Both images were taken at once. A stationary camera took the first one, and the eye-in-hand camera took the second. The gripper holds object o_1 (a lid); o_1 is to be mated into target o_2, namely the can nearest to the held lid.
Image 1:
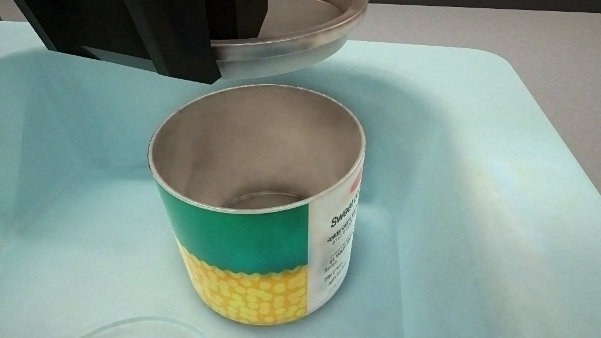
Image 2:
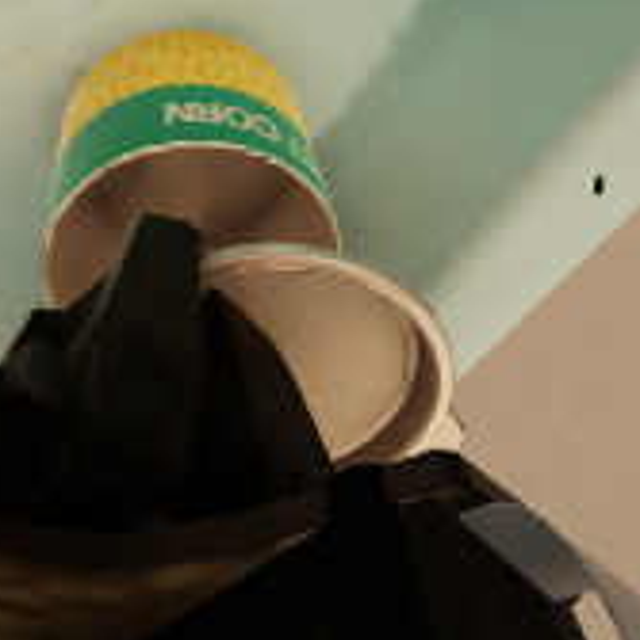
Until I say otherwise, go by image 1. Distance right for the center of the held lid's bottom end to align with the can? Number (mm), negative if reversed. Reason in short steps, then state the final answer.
Leading end at (244, 30), can at (258, 133)
Gap along the axis ≈ 25.0 mm
Pushed straight in, it lands at (253, 113)
Its miss has a component of 3.3 px left
Scale that way ≈ 3.43 px/mm
Offset = 3.3 / 3.43 = 1.0 mm
Answer: 1.0

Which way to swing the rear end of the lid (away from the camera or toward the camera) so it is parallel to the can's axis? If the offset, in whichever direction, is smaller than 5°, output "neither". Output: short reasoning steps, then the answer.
If it were straight, the lid would be seen about 71° from end-on
It's seen about 70° from end-on
Its rear end leans 71 - 70 = 1° toward the camera, so its leading end points away from the camera
Answer: neither

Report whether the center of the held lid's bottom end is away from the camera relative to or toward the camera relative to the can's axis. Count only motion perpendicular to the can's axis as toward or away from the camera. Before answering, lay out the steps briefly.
Image 1: leading end at (244, 30), can at (258, 133)
Image 2: leading end at (264, 366), can at (193, 271)
Let g be the gap along the axis, d the offset away from image 1's camera, and s the offset to the right in image 1
s ≈ -1.0 mm
In image 1 it looks 26.9 mm out along the axis: 0.82 g + 0.57 d = 26.9
In image 2 it looks 11.0 mm across the axis (right is positive): 0.96 d - 0.29 s = 11.0
Solving: g = 25.0 mm, d = 11.2 mm
Answer: away

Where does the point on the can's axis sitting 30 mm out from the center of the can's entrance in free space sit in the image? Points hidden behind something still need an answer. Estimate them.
(247, 25)

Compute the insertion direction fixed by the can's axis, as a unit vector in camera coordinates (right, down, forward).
[0.00, 0.76, 0.65]

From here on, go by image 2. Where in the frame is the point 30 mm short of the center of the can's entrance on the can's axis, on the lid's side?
(202, 383)

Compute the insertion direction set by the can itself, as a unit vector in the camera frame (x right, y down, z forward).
[-0.07, -0.52, 0.85]

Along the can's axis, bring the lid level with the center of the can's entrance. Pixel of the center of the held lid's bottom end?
(249, 276)
